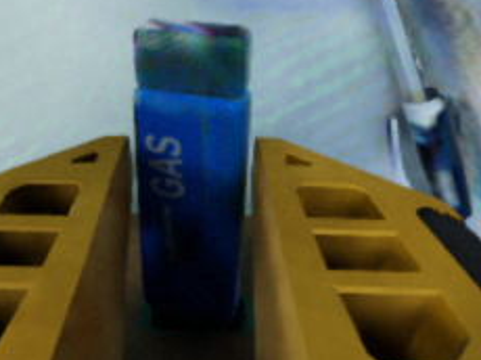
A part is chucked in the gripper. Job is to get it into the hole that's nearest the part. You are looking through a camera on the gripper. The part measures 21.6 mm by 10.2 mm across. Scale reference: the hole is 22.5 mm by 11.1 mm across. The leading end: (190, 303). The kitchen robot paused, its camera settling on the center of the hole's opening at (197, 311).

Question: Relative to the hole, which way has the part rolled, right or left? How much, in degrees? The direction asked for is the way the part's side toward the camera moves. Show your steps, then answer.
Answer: Across its leading end, its midline runs from (148, 292) to (234, 315)
Matched to the hole, that would run from (146, 303) to (235, 303)
So it's rolled about 18° left
=> left, 18°
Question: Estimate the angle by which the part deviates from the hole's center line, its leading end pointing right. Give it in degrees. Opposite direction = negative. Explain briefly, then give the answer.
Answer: Leading end at (190, 303)
50 mm back along its center line: (192, 111)
If it were straight, that would be at (196, 102)
The difference has a component of 3.9 px left
At about 5.2 px/mm, that's 3.9 / 5.2 = 0.8 mm
Its tail end leans asin(0.8 / 50) = 1° that way, so its leading end points right
=> +1
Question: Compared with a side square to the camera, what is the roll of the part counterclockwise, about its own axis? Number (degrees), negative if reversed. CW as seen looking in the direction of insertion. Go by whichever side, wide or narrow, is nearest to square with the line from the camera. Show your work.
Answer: Across its leading end, its midline runs from (148, 292) to (234, 315)
Square to the camera, that would run from (146, 302) to (235, 304)
So it's rolled about 16° clockwise
=> -16
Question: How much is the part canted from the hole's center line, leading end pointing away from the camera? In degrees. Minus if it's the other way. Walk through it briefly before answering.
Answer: If it were straight, the part would be seen about 46° from end-on
It's seen about 41° from end-on
Its tail end leans 46 - 41 = 5° towards the camera, so its leading end points away from the camera
=> +5
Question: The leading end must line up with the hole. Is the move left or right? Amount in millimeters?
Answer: right, 1.7 mm
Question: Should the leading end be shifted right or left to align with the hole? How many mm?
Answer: right, 1.7 mm
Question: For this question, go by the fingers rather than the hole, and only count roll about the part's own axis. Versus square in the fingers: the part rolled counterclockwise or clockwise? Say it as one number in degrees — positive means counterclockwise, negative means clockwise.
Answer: -15
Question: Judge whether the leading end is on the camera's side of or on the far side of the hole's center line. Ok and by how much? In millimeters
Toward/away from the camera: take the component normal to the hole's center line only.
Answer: far side, 0.2 mm
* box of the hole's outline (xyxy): [148, 293, 246, 331]
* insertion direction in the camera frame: [-0.02, 0.95, 0.33]
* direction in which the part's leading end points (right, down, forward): [0.00, 0.91, 0.41]
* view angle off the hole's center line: 45°
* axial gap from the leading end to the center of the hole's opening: 1.9 mm
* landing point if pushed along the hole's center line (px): (190, 310)
